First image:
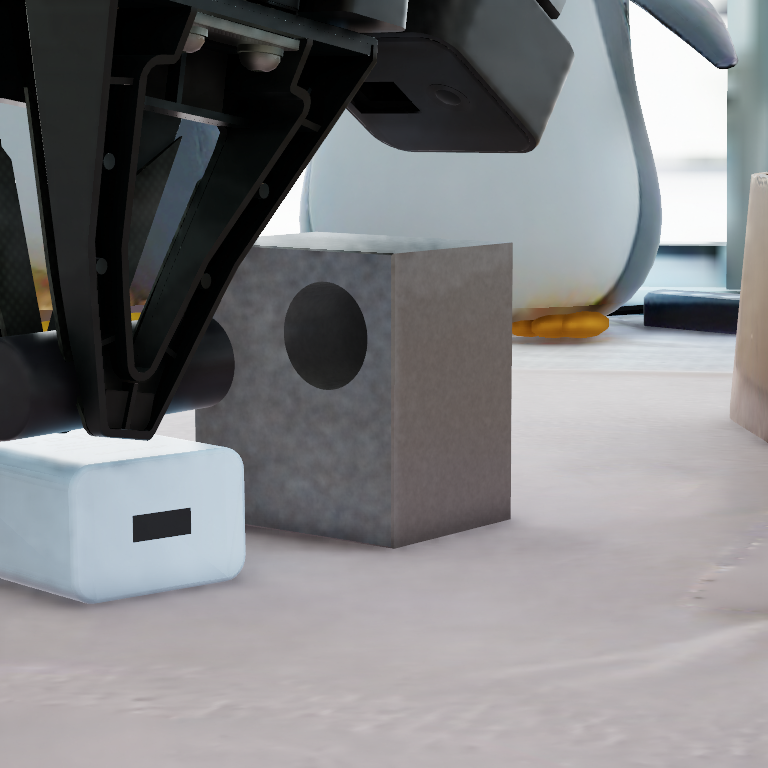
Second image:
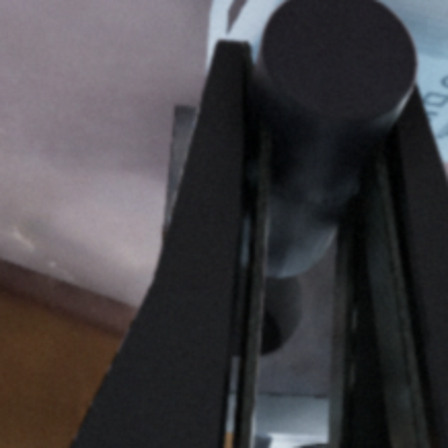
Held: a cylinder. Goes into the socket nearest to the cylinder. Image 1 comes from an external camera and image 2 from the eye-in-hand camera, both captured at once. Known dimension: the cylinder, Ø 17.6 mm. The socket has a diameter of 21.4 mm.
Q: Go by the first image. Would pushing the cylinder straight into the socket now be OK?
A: Not yet. Shift the cylinder 1.4 mm toward the top of the picture. Then slide it straight in.
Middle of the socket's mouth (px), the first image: (325, 335)
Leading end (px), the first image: (202, 360)
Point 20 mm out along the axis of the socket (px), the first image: (257, 344)
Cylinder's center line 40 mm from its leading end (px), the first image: (42, 383)
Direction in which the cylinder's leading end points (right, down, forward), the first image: [0.63, -0.11, 0.77]
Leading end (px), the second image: (275, 224)
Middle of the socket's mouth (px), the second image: (247, 300)
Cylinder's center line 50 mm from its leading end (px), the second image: (340, 53)
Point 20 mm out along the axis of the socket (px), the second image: (259, 265)
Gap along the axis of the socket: 34.7 mm
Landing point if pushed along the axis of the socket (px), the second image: (251, 292)
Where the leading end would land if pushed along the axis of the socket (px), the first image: (322, 343)
